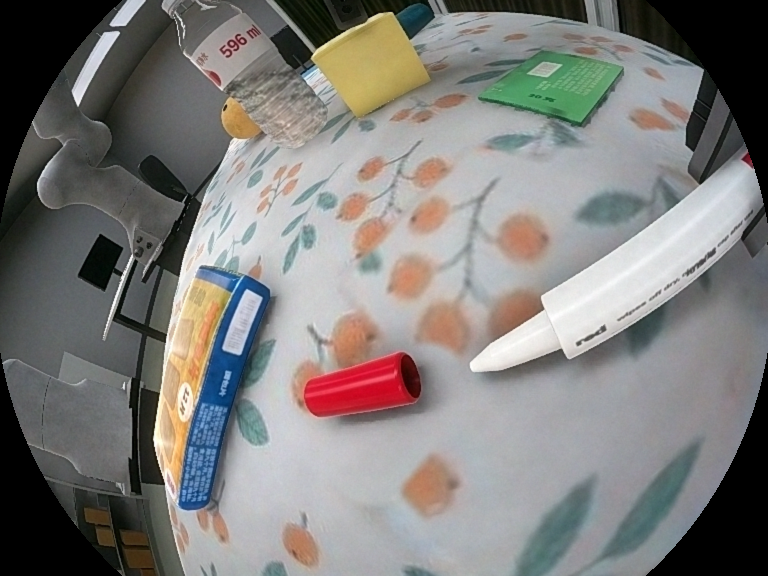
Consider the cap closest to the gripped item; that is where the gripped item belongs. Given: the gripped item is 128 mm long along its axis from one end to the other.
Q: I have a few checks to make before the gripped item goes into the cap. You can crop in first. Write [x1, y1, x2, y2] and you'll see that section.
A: [350, 300, 580, 530]
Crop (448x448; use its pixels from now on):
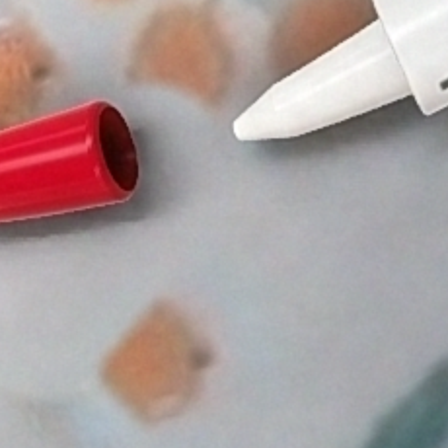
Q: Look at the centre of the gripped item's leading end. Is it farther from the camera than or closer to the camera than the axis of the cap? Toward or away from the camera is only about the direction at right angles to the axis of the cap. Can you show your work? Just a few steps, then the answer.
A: Leading end at [237, 131], cap at [119, 148]
Gap along the axis ≈ 17.9 mm
Pushed straight in, it lands at [127, 163]
Its miss has a component of 4.0 px farther from the camera
Scale that way ≈ 2.32 px/mm
Offset = 4.0 / 2.32 = 1.7 mm
So: Farther
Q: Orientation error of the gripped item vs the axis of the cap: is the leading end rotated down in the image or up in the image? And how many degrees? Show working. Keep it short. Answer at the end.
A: Leading end at [237, 131]
30 mm back along its center line: [426, 39]
If it were straight, that would be at [428, 59]
The difference has a component of 19.0 px up in the image
At about 7.3 px/mm, that's 19.0 / 7.3 = 2.6 mm
Its back end leans asin(2.6 / 30) = 5° that way, so its leading end points down in the image
So: Down, 5 deg
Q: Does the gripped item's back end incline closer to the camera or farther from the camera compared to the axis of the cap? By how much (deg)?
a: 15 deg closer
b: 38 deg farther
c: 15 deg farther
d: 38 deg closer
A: a
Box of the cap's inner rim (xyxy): [98, 106, 137, 191]
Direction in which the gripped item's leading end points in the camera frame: [-0.69, 0.49, 0.53]
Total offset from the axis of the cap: 3.1 mm
